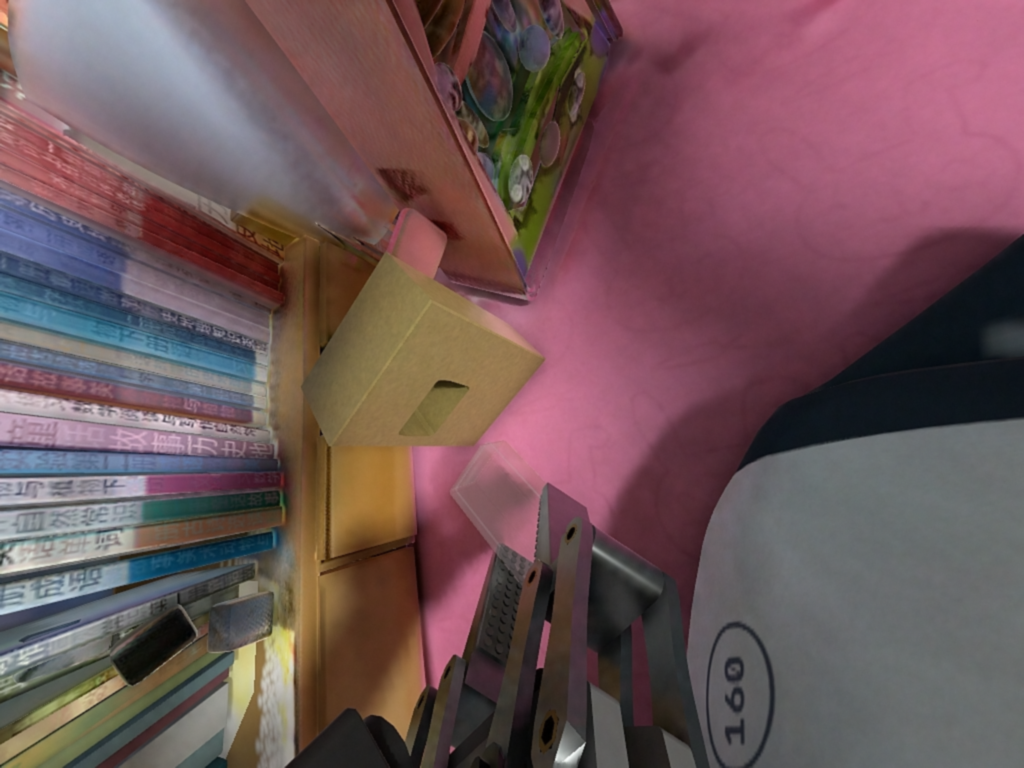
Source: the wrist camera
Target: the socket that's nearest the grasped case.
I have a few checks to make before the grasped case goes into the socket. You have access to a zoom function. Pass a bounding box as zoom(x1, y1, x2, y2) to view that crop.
zoom(280, 290, 570, 580)
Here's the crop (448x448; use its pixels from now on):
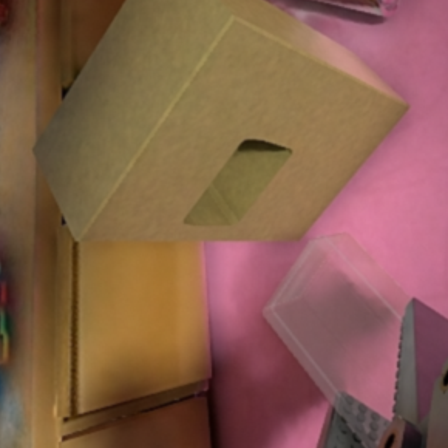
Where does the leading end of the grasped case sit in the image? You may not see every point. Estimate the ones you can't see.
[303, 268]
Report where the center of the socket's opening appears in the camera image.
[239, 185]
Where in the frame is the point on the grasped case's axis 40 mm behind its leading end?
[378, 355]
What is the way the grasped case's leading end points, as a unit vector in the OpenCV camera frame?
[-0.66, -0.61, 0.44]
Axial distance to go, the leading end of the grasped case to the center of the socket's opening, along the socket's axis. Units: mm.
34 mm
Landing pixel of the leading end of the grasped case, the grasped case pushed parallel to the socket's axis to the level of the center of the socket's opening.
[255, 203]
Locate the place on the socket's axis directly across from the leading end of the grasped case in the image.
[290, 254]
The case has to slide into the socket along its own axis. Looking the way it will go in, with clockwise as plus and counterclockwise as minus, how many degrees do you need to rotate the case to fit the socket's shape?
+6°
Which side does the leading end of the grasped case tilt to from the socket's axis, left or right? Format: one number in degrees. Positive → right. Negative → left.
-4
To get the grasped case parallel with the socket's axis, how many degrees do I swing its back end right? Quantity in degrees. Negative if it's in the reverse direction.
-4
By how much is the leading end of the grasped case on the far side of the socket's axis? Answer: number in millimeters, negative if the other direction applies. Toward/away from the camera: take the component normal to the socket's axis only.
17
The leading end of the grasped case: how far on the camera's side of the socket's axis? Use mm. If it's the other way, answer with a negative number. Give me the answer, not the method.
-17
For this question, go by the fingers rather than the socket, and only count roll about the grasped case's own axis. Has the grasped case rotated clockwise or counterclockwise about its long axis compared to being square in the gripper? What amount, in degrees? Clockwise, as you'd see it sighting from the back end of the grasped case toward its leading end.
Counterclockwise, 1 deg
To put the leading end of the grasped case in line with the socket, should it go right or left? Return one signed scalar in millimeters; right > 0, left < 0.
-1
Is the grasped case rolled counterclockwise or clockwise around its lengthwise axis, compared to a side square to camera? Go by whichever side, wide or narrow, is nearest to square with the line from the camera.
Counterclockwise
